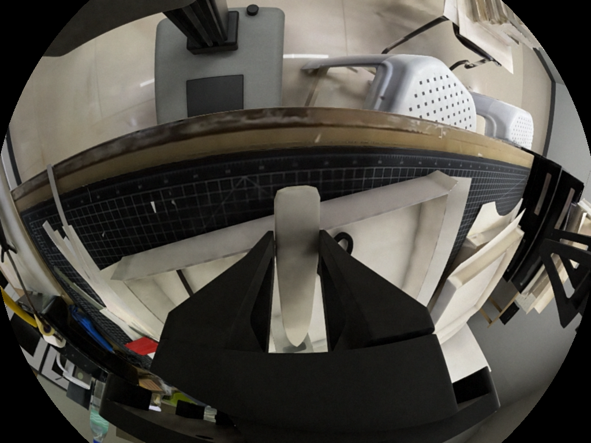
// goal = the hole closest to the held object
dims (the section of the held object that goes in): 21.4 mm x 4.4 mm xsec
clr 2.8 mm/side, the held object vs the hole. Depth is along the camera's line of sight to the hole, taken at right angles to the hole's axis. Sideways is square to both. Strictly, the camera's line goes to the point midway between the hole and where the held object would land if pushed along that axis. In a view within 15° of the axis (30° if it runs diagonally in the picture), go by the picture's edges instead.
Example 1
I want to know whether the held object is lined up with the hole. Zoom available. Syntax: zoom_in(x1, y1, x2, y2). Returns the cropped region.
zoom_in(250, 290, 350, 390)
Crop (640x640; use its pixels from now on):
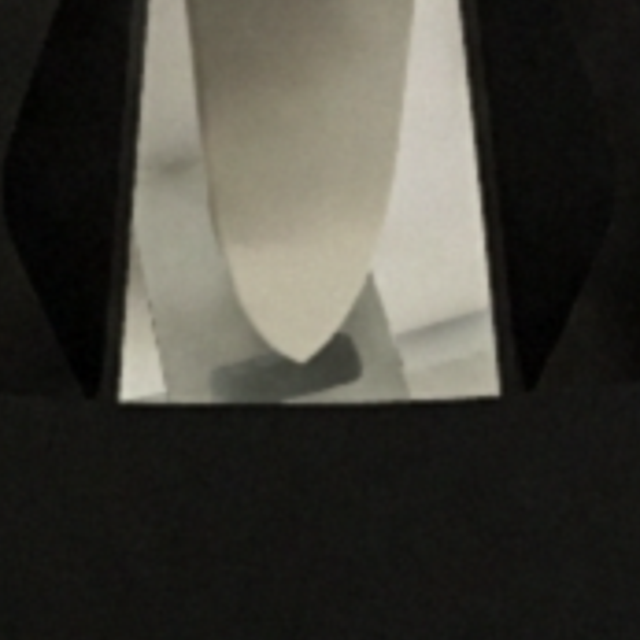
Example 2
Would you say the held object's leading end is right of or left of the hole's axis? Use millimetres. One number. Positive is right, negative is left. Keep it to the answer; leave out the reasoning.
+4.0
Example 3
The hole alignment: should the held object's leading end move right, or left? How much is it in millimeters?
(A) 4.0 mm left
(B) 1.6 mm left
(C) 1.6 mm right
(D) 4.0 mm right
A
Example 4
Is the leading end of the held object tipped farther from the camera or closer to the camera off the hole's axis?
farther
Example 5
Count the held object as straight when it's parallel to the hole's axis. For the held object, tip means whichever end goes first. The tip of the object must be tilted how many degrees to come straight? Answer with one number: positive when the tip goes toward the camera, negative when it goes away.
+5°
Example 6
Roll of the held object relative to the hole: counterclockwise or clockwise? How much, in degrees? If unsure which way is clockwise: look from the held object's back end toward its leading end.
3° clockwise
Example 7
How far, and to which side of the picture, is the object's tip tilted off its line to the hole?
9° to the left
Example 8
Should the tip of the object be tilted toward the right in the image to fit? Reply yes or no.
yes
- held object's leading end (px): (299, 354)
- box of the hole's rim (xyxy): [209, 334, 361, 414]
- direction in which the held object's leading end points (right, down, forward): [0.00, 0.82, 0.57]
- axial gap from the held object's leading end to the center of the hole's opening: 7.8 mm
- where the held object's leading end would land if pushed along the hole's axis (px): (307, 369)
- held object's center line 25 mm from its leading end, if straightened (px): (272, 297)
